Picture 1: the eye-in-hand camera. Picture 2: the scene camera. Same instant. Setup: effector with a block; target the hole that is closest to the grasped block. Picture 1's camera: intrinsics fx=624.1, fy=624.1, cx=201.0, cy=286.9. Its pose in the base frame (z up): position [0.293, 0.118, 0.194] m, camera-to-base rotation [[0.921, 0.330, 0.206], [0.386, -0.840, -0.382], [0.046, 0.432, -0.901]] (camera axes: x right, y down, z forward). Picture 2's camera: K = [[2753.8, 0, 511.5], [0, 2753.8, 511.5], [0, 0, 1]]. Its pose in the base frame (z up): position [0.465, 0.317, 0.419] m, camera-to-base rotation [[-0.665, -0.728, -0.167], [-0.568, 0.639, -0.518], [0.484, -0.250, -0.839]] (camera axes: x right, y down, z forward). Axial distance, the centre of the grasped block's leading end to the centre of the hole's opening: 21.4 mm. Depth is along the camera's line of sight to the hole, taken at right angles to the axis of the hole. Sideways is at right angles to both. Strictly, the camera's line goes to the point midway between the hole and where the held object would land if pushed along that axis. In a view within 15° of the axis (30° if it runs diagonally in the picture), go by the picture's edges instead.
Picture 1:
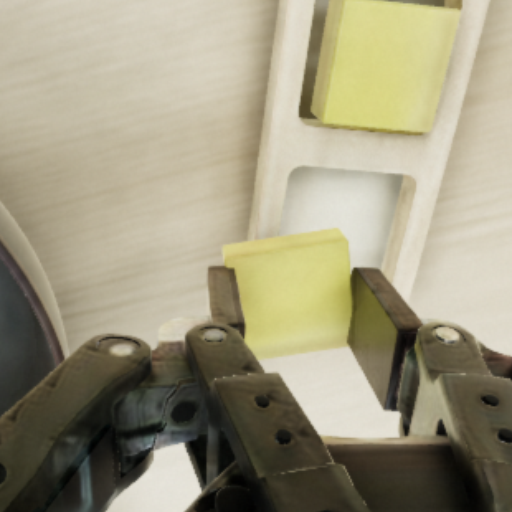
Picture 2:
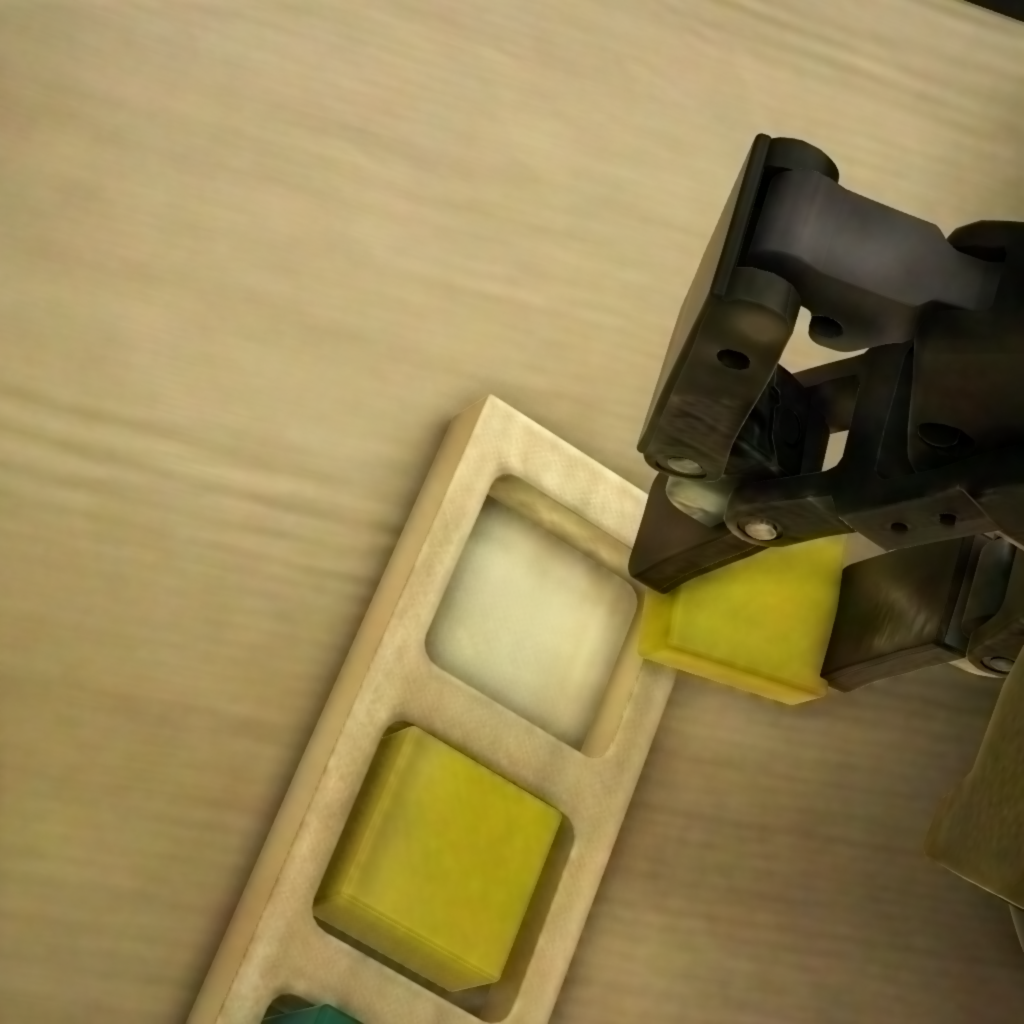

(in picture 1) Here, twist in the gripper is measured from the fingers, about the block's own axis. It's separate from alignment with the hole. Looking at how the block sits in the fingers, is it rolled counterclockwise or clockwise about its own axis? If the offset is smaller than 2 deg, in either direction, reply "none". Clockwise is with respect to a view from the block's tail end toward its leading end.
counterclockwise
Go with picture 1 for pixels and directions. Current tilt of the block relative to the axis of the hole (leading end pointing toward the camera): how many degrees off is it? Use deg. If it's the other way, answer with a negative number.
-2
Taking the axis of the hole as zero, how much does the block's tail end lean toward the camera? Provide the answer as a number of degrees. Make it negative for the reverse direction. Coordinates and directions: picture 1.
2
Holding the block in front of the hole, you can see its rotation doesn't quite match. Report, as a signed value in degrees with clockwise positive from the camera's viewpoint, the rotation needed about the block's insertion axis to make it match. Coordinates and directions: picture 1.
+14 degrees
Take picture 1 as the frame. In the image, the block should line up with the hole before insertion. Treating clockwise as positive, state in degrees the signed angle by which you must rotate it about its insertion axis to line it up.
+14°
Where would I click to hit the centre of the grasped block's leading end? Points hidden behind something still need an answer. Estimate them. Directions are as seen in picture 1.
[285, 288]
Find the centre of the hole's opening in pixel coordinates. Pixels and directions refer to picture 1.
[342, 232]
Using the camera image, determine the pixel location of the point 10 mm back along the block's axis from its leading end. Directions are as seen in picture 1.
[291, 303]
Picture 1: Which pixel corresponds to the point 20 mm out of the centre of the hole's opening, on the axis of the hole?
[360, 257]
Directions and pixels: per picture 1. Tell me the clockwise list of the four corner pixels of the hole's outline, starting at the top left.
[289, 164], [419, 175], [390, 293], [270, 285]
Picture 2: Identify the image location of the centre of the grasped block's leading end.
[726, 593]
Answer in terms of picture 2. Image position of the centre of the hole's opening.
[551, 614]
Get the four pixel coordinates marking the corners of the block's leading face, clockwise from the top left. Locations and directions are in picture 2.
[660, 479], [814, 534], [792, 707], [633, 656]
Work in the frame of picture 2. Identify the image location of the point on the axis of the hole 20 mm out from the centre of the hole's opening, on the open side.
[610, 588]
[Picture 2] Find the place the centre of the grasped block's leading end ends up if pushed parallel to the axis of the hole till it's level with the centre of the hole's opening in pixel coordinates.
[660, 620]
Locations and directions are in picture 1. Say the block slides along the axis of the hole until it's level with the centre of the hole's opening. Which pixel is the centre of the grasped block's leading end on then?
[274, 258]
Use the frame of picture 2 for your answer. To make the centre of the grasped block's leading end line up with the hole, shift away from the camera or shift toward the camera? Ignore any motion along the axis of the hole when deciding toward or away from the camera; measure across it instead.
toward
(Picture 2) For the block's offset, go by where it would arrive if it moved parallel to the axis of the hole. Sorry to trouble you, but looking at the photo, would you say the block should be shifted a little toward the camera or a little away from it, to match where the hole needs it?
toward
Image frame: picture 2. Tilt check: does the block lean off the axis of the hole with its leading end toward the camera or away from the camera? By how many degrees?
away, 1 deg
